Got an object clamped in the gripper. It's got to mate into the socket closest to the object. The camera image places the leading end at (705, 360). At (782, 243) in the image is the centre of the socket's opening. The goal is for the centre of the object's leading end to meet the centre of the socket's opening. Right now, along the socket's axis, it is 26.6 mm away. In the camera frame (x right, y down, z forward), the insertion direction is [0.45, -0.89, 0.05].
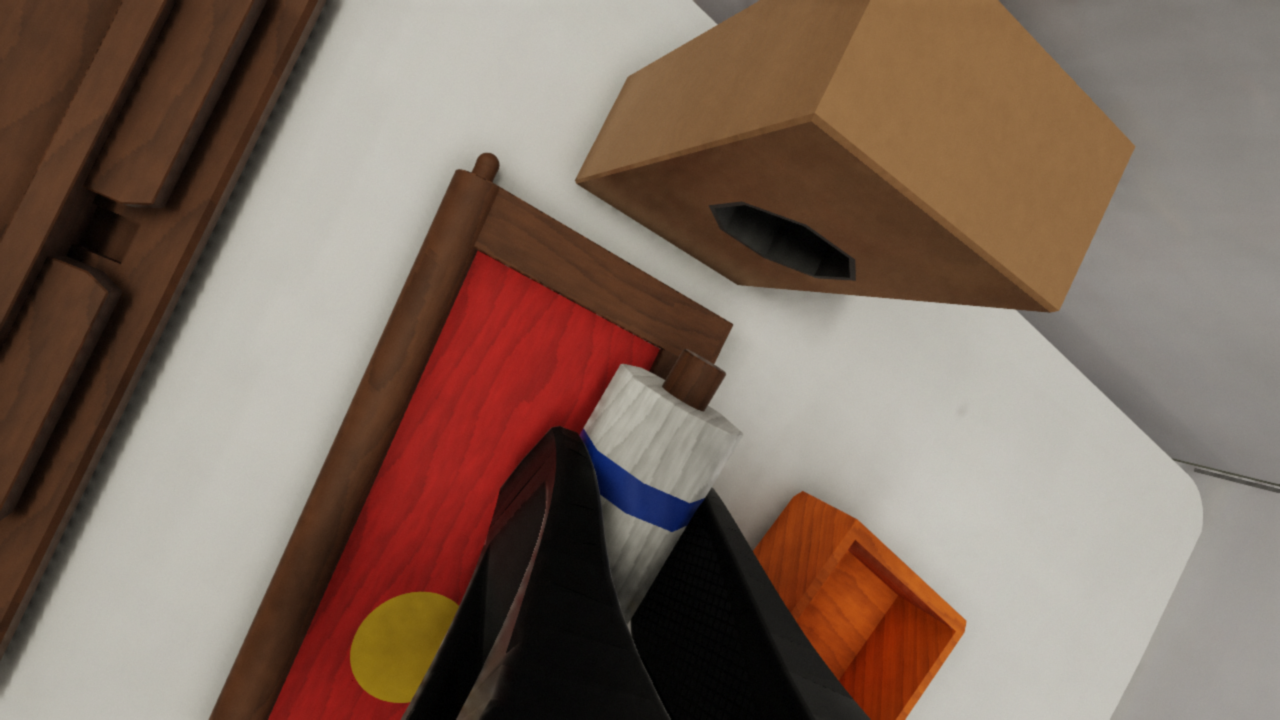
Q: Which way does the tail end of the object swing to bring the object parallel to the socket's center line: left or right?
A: right
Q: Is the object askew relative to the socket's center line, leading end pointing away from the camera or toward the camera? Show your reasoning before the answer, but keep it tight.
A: If it were straight, the object would be seen about 85° from end-on
It's seen about 94° from end-on
Its tail end leans 94 - 85 = 9° away from the camera, so its leading end points toward the camera
Final answer: toward
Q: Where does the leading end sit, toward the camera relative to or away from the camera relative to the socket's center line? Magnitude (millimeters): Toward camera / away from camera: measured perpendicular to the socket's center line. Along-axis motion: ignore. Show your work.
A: Leading end at (705, 360), socket at (782, 243)
Gap along the axis ≈ 26.6 mm
Pushed straight in, it lands at (769, 230)
Its miss has a component of 5.8 px toward the camera
Scale that way ≈ 1.57 px/mm
Offset = 5.8 / 1.57 = 3.7 mm
Final answer: toward, 3.7 mm
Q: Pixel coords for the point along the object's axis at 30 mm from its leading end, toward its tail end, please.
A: (622, 499)
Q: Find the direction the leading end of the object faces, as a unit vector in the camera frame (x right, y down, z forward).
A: [0.50, -0.86, -0.11]
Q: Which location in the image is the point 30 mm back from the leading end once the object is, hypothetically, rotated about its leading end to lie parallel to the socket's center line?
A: (631, 510)
